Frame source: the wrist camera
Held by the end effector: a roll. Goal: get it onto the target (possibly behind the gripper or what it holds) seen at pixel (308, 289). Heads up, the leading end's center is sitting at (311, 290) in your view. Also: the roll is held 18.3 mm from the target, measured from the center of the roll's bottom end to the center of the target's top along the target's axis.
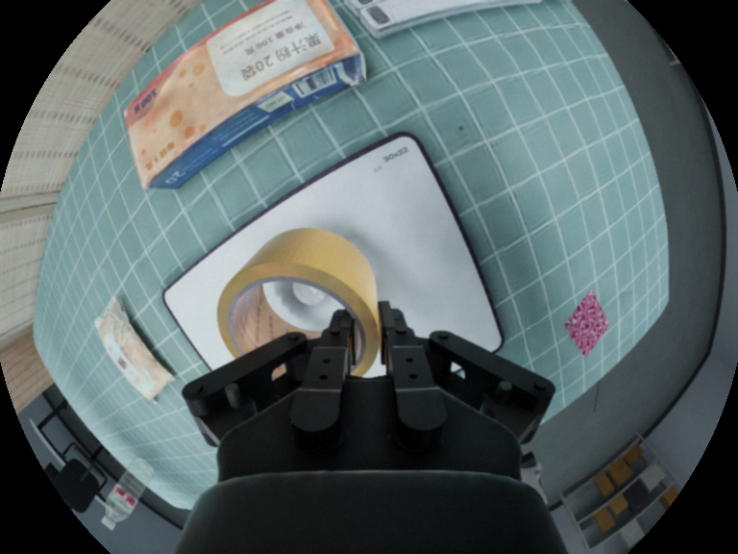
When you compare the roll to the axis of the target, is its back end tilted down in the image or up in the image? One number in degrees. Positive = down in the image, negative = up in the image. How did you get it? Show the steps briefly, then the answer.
Leading end at (311, 290)
30 mm back along its center line: (302, 314)
If it were straight, that would be at (301, 306)
The difference has a component of 8.3 px down in the image
At about 1.47 px/mm, that's 8.3 / 1.47 = 5.6 mm
Its back end leans asin(5.6 / 30) = 11° that way, so its leading end points up in the image
Answer: 11

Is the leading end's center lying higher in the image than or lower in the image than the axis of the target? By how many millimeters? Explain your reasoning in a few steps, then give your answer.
Leading end at (311, 290), target at (308, 289)
Gap along the axis ≈ 18.3 mm
Pushed straight on, it lands at (315, 283)
Its miss has a component of 6.3 px up in the image
Scale that way ≈ 1.19 px/mm
Offset = 6.3 / 1.19 = 5.3 mm
Answer: Higher, 5.3 mm

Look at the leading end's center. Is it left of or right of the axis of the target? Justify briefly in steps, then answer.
Leading end at (311, 290), target at (308, 289)
Gap along the axis ≈ 18.3 mm
Pushed straight on, it lands at (315, 283)
Its miss has a component of 7.3 px right
Scale that way ≈ 1.21 px/mm
Offset = 7.3 / 1.21 = 6.0 mm
Answer: Right

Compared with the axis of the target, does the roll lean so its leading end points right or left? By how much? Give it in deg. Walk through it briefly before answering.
Leading end at (311, 290)
30 mm back along its center line: (302, 314)
If it were straight, that would be at (301, 306)
The difference has a component of 0.5 px right
At about 1.53 px/mm, that's 0.5 / 1.53 = 0.3 mm
Its back end leans asin(0.3 / 30) = 1° that way, so its leading end points left
Answer: Left, 1 deg
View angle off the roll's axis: 32 deg
